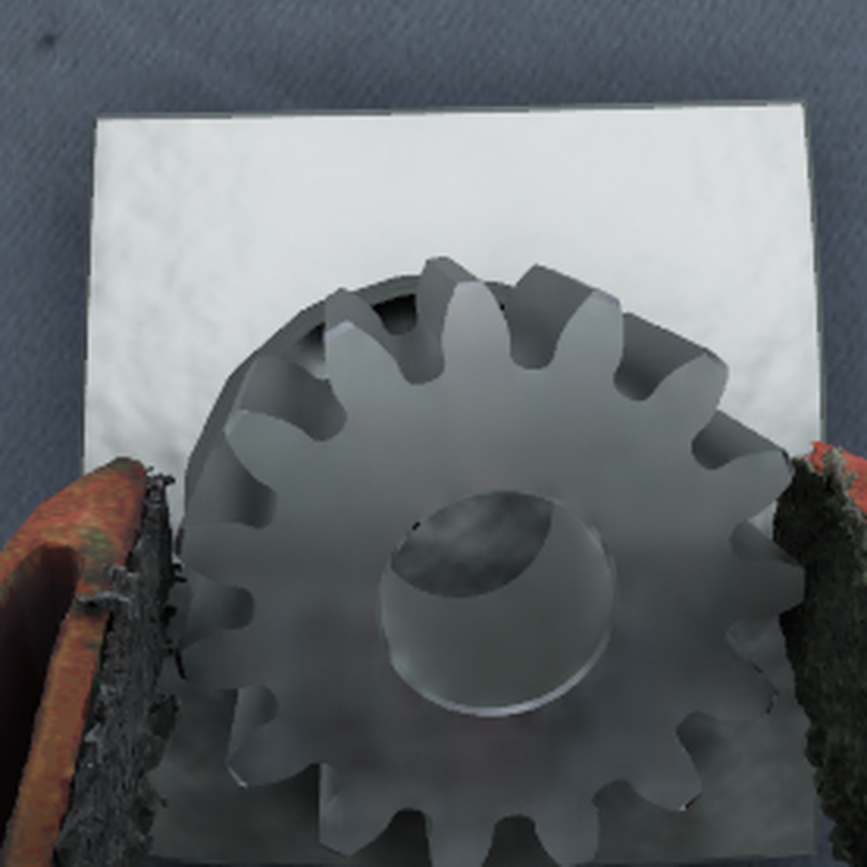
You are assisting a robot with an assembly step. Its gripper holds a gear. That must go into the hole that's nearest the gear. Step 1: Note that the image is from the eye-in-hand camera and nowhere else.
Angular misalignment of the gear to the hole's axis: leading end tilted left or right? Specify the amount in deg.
4.3° left
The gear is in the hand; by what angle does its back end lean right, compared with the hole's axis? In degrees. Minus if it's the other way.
4.3
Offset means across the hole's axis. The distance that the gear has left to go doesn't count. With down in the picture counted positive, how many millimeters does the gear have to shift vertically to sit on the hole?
1 mm
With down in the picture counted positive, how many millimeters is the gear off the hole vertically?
-1 mm
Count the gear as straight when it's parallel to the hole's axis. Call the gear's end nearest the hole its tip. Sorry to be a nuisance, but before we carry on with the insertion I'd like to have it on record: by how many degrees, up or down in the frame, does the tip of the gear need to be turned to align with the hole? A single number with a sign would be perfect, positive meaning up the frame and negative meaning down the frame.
-12.1°
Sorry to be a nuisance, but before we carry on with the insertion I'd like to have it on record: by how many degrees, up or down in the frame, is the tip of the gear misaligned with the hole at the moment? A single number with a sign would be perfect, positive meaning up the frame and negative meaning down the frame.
+12.1°
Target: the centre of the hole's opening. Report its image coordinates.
x=429, y=520
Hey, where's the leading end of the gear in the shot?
x=461, y=510
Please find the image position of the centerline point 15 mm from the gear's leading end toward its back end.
x=481, y=561
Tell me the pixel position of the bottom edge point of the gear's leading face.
x=457, y=742
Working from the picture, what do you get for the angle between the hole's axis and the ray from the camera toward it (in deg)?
2.9
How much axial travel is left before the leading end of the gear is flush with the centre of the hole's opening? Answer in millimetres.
Hard to tell when looking along the axis: probably 1 to 13 mm. A look from the side would help.
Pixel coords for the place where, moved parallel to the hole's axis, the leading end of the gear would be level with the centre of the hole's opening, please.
x=460, y=507
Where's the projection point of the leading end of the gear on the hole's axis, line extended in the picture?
x=429, y=524
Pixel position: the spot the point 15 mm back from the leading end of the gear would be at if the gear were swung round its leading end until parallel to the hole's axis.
x=465, y=519
